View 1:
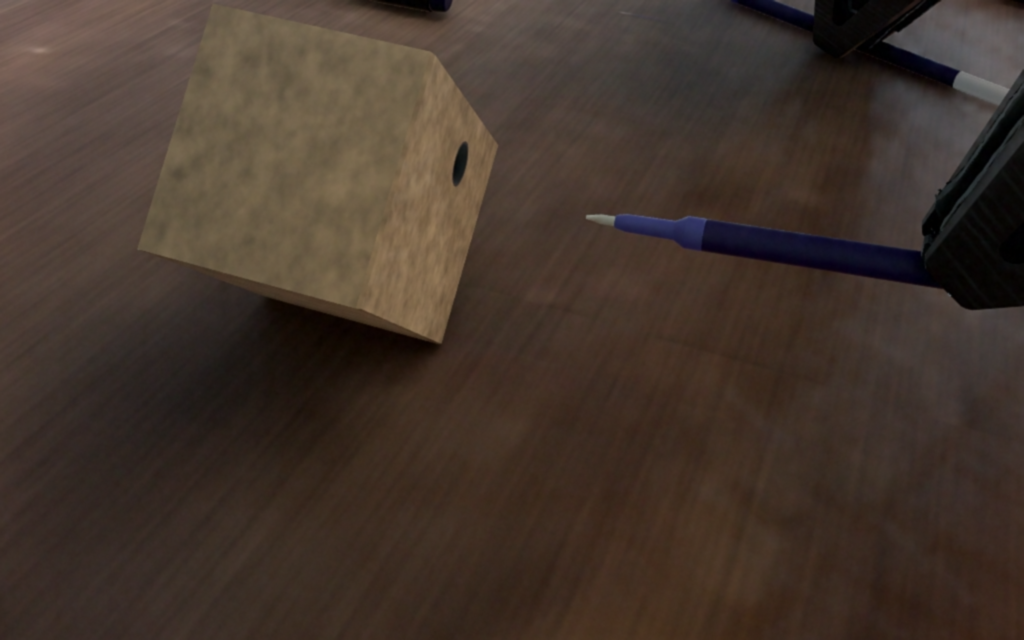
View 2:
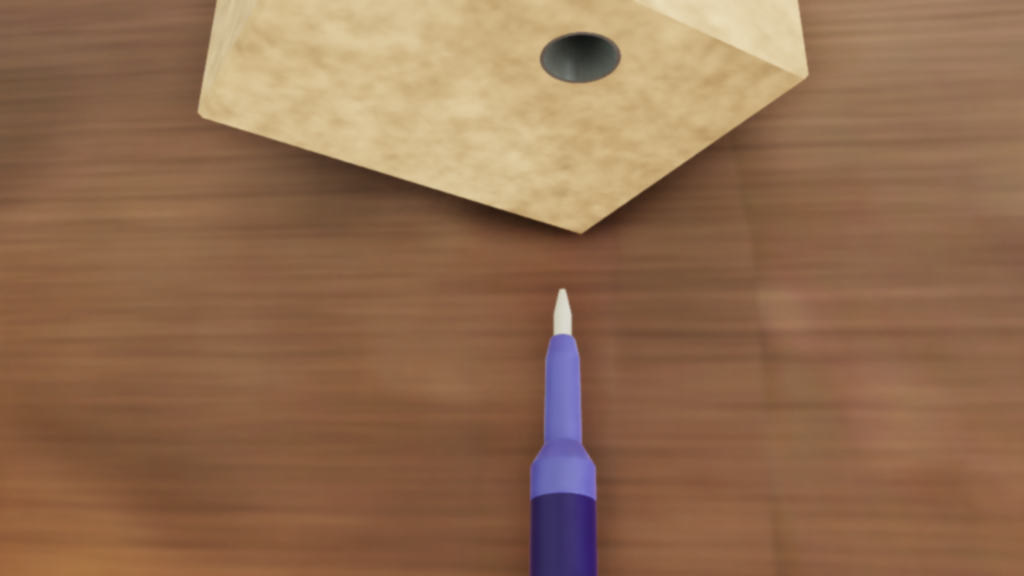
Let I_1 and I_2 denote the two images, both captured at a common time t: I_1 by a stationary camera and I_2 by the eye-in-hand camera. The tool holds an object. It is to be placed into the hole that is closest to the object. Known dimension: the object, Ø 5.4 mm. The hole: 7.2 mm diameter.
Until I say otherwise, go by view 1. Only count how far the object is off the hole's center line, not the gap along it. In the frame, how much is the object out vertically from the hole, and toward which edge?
4 mm, toward the bottom edge
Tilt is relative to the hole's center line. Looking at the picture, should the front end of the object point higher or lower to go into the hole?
higher
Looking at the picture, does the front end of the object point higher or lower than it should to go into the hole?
lower
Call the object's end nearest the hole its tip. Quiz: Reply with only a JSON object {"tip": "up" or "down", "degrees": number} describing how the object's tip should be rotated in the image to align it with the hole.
{"tip": "up", "degrees": 4.9}
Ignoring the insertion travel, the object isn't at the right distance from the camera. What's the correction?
Move it farther from the camera.
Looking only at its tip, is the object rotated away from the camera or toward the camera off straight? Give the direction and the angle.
Away from the camera, 2.8°
